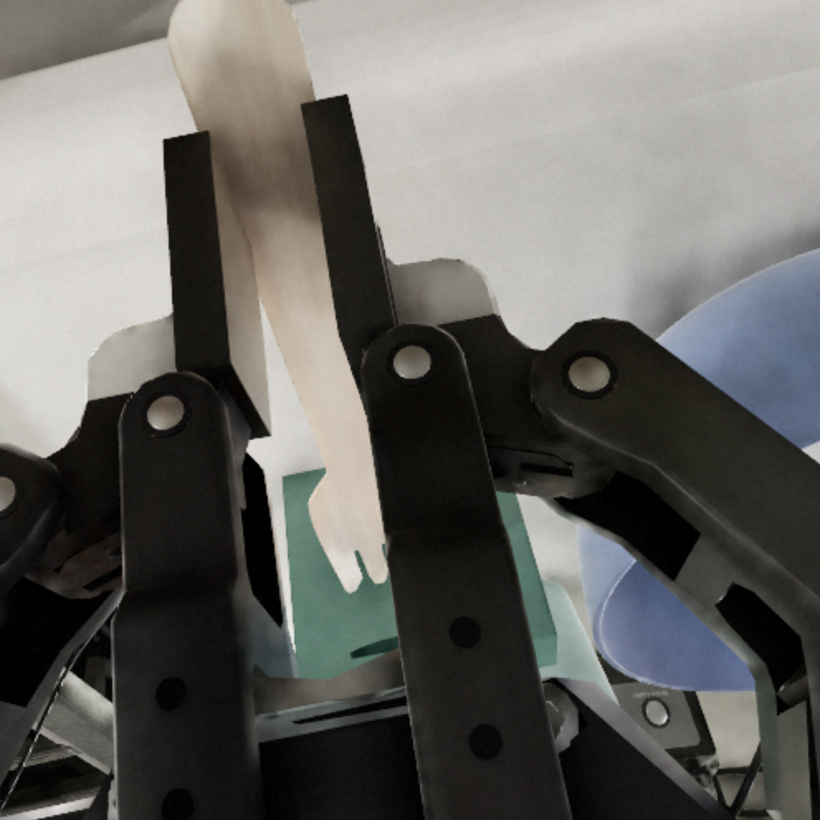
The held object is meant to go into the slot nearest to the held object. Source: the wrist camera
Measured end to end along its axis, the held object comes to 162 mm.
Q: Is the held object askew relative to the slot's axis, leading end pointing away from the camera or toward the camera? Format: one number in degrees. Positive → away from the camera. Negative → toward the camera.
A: 0
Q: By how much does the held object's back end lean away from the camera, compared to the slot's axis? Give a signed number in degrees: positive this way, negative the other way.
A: 0
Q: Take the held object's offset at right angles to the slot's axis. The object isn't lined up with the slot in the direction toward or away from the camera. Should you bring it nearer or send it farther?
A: Nearer
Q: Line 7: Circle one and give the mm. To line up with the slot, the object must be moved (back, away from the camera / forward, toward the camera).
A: Forward, toward the camera, 9.9 mm
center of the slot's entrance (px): [400, 642]
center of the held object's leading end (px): [393, 580]
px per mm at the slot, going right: 3.7
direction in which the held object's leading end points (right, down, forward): [0.15, 0.64, 0.75]
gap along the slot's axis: 16.3 mm
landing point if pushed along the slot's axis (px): [401, 606]
